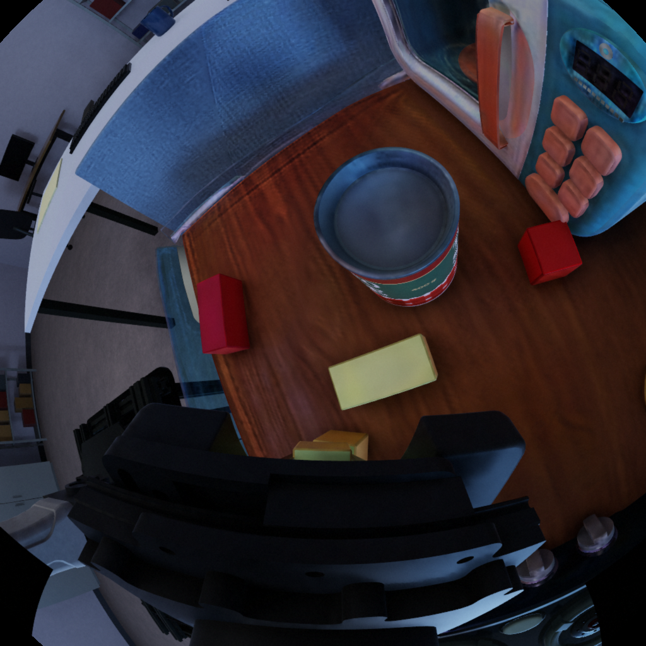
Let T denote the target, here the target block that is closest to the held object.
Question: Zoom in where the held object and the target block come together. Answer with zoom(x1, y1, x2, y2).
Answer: zoom(270, 380, 400, 510)
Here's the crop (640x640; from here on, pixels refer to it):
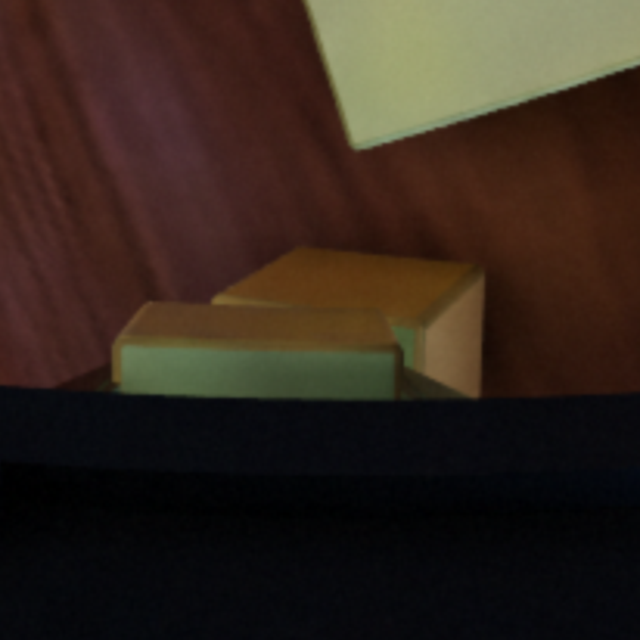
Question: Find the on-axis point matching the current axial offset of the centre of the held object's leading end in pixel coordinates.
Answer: (259, 456)
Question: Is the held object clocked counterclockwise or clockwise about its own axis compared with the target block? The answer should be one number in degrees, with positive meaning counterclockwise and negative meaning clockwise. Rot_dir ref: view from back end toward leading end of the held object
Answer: +1.4
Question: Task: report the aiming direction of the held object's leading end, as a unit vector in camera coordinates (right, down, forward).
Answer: [0.00, 0.26, 0.97]
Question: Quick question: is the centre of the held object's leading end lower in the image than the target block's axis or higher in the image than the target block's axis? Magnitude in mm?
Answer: 4 mm higher
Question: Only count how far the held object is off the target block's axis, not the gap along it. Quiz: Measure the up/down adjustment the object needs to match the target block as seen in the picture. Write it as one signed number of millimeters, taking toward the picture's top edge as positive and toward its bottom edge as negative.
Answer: -4 mm
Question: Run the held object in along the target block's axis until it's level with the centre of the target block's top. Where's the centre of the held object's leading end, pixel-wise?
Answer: (313, 384)
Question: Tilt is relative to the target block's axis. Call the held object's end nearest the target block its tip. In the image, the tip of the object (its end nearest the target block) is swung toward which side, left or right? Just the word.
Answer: left
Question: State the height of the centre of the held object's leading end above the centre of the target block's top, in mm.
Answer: 16
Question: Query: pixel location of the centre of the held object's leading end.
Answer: (261, 426)
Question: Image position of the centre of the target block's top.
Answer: (311, 413)
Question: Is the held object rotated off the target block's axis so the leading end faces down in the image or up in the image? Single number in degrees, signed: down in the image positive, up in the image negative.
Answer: +9.1
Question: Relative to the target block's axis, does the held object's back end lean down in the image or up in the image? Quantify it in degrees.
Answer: 9.1 degrees up
